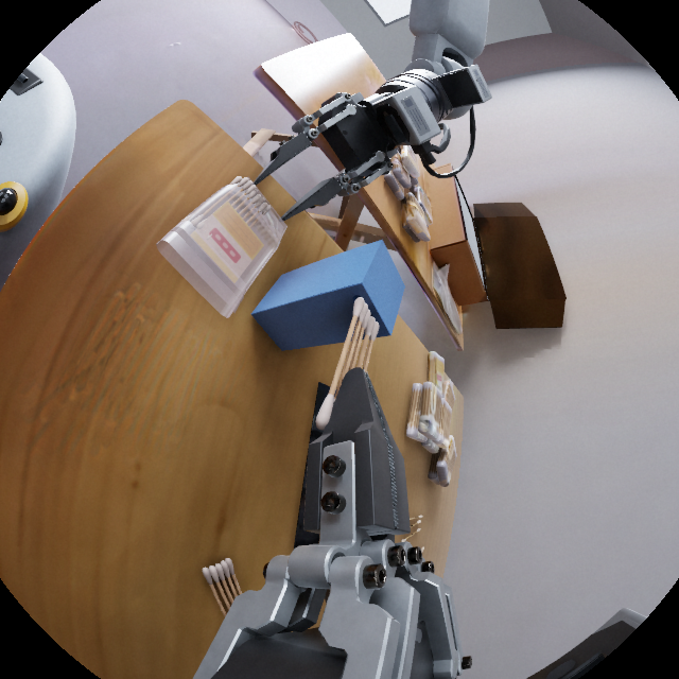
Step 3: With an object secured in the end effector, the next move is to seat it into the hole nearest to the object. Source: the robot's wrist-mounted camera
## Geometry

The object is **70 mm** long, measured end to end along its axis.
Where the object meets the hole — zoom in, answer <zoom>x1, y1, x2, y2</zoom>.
<zoom>310, 270, 420, 380</zoom>
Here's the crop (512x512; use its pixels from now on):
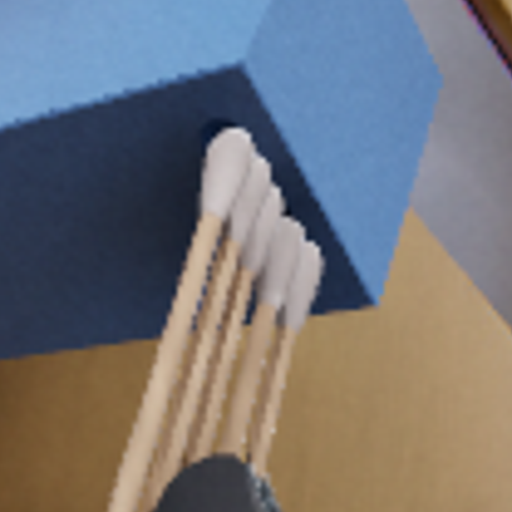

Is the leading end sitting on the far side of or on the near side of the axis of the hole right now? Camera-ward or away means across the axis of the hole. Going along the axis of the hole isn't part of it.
Near side

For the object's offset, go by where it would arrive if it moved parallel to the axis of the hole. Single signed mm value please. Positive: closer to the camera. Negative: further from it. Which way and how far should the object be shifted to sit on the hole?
-4

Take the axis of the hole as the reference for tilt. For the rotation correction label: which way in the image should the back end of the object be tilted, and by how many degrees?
Left, 5°

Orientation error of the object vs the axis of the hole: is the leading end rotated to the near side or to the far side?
Far side
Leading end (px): (271, 192)
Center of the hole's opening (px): (253, 196)
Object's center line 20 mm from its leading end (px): (236, 323)
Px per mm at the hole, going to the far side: 6.4
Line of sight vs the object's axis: 41 degrees
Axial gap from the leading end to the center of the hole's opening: 2 mm
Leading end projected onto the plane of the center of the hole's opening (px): (276, 179)
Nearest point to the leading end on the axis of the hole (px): (248, 208)
